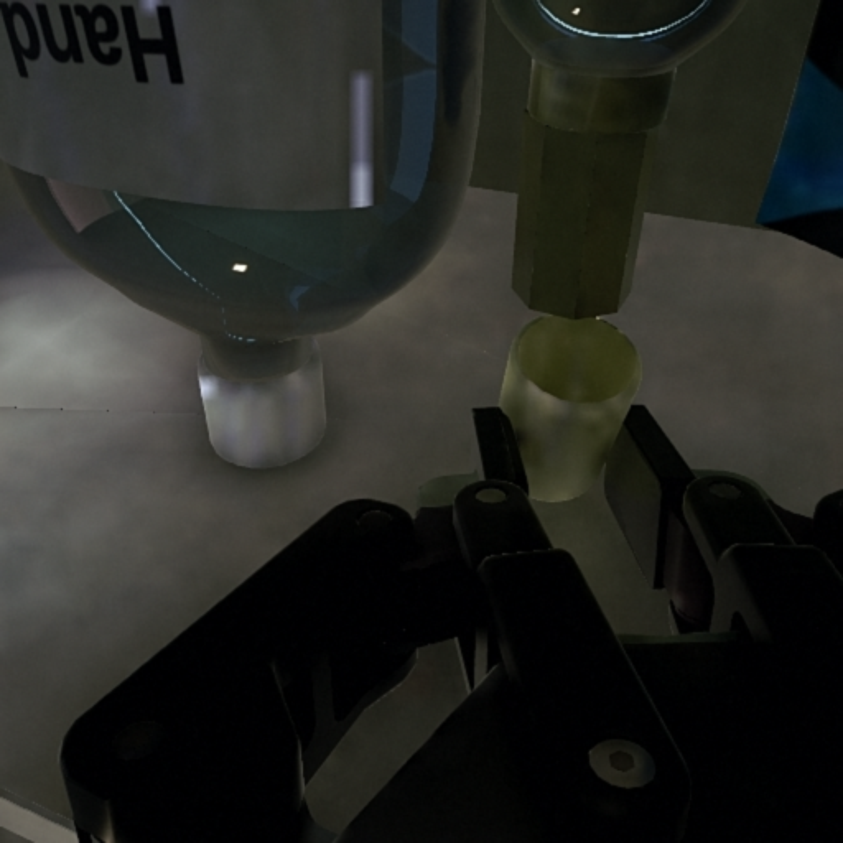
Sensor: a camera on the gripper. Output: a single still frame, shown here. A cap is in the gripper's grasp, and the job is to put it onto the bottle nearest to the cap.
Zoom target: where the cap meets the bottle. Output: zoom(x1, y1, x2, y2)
zoom(460, 140, 840, 520)
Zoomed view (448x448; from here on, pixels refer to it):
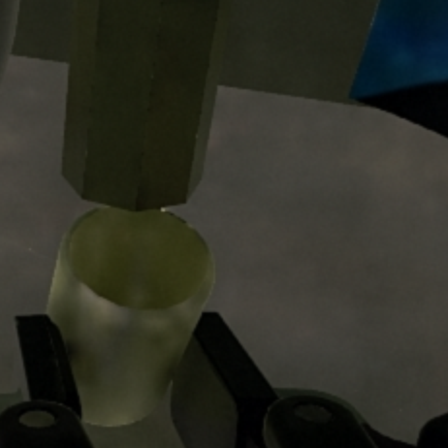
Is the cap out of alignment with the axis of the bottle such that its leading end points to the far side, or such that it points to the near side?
Near side
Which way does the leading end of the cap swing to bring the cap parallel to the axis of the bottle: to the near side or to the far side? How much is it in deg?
Far side, 16 degrees
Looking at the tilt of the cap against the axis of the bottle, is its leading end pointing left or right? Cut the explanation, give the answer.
Right
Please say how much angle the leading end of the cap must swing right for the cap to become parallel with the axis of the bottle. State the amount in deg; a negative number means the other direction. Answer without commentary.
-5
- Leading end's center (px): [138, 254]
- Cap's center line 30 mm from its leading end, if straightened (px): [119, 396]
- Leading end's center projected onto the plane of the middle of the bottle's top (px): [149, 178]
